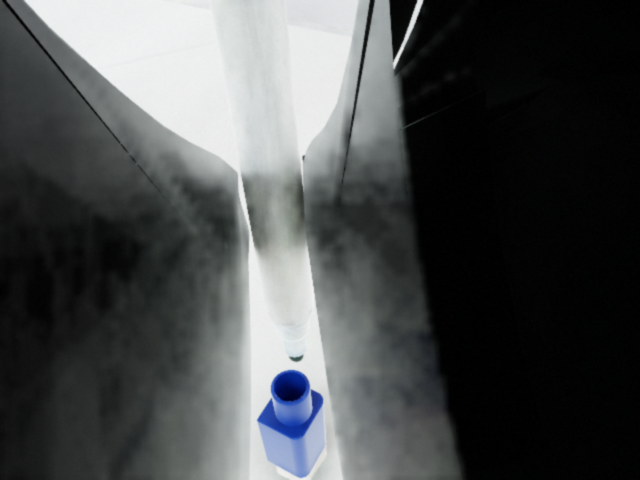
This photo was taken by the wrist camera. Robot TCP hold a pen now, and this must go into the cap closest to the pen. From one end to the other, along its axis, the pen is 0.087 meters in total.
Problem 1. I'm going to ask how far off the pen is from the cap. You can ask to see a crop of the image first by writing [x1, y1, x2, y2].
[220, 230, 450, 460]
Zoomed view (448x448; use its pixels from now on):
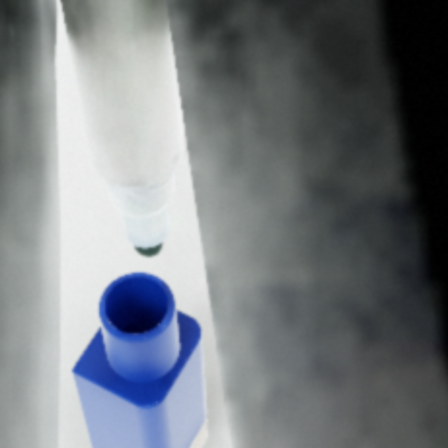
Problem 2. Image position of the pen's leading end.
(150, 250)
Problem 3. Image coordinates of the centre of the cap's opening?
(136, 304)
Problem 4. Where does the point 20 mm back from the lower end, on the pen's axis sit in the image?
(132, 121)
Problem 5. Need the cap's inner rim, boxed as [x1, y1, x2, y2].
[105, 277, 168, 333]
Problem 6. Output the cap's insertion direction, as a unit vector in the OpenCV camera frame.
[0.04, 0.70, 0.72]
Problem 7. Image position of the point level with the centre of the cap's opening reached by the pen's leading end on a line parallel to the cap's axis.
(158, 315)
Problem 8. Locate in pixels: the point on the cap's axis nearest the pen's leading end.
(126, 240)
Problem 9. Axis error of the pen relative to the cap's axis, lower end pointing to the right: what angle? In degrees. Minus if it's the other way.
0
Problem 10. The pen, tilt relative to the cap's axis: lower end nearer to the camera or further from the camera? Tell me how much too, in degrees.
Nearer, 5°
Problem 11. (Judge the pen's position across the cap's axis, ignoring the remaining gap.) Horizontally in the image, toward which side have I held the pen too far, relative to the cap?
The right.
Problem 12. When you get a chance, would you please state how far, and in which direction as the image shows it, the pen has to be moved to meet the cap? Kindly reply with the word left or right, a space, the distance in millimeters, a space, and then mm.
left 2.3 mm
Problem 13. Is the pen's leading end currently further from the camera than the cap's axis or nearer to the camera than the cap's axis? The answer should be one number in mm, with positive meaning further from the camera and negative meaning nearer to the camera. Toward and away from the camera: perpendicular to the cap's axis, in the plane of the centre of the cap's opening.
-1.8
